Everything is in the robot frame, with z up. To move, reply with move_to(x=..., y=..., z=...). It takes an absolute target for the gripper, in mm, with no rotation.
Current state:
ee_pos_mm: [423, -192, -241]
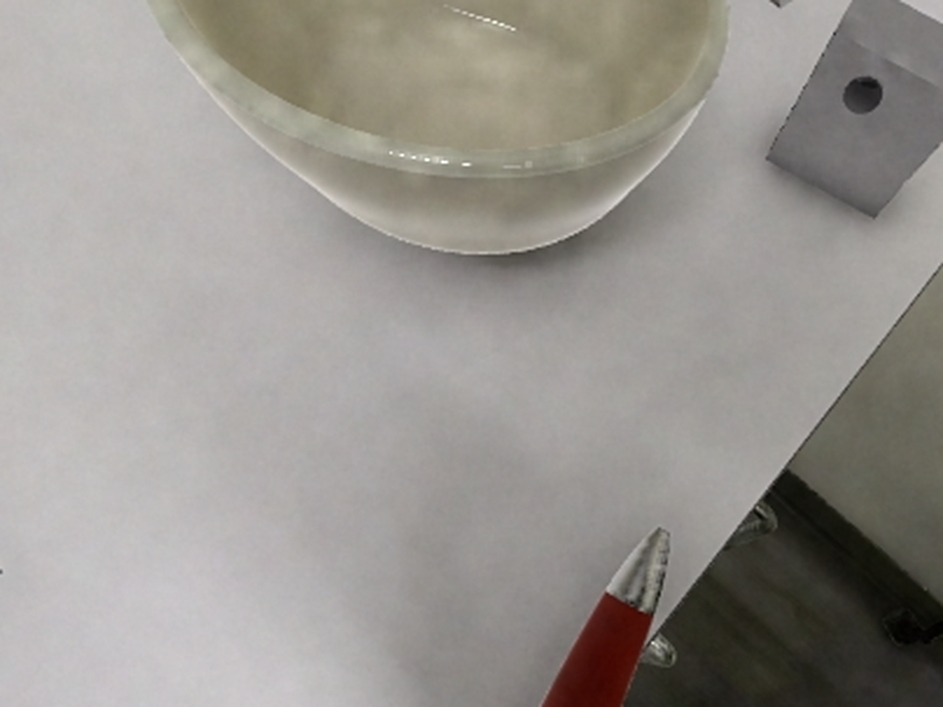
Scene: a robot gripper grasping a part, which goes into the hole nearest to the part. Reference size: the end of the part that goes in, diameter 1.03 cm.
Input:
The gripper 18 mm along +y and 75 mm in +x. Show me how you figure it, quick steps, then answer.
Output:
Now at [423, -192, -241]
Move by [75, 18, 0]
x: 423 + 75 = 498
y: -192 + 18 = -174
z: -241 + 0 = -241
Answer: move_to(x=498, y=-174, z=-241)
